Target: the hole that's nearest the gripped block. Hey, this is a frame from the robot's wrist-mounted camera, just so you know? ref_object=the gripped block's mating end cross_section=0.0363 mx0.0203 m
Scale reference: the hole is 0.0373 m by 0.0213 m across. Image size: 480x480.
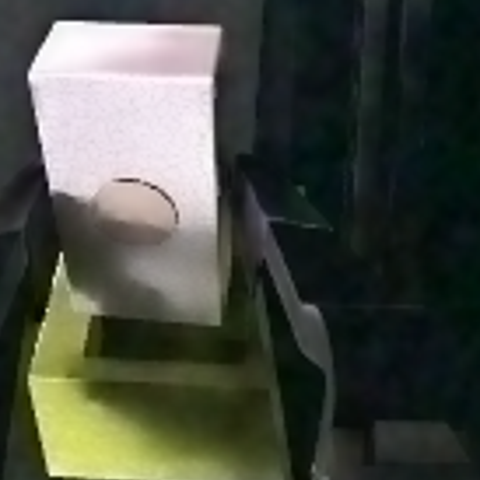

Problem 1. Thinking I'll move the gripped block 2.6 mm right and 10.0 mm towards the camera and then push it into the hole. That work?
Not yet. Turn the gripped block 4° counterclockwise, as seen from its tail end. Then make that move, and push it straight in.
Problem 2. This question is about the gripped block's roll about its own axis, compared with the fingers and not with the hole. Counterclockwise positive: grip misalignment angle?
-10°
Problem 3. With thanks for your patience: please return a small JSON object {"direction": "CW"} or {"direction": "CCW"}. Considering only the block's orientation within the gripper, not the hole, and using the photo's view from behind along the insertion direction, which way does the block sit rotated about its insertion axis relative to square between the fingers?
{"direction": "CW"}
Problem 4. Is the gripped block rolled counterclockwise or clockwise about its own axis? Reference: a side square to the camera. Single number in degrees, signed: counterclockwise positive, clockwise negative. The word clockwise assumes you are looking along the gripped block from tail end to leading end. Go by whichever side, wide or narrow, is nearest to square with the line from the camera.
-15
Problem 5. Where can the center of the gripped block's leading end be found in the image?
(153, 288)
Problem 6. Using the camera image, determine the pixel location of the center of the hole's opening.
(167, 324)
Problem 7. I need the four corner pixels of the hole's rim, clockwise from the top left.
(96, 287), (246, 292), (246, 365), (82, 357)
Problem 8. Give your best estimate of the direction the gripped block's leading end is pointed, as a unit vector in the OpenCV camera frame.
[0.07, 0.82, 0.57]
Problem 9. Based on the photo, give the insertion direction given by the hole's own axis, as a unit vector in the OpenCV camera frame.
[0.05, 0.82, 0.56]
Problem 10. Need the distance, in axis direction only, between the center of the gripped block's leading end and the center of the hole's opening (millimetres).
1.4
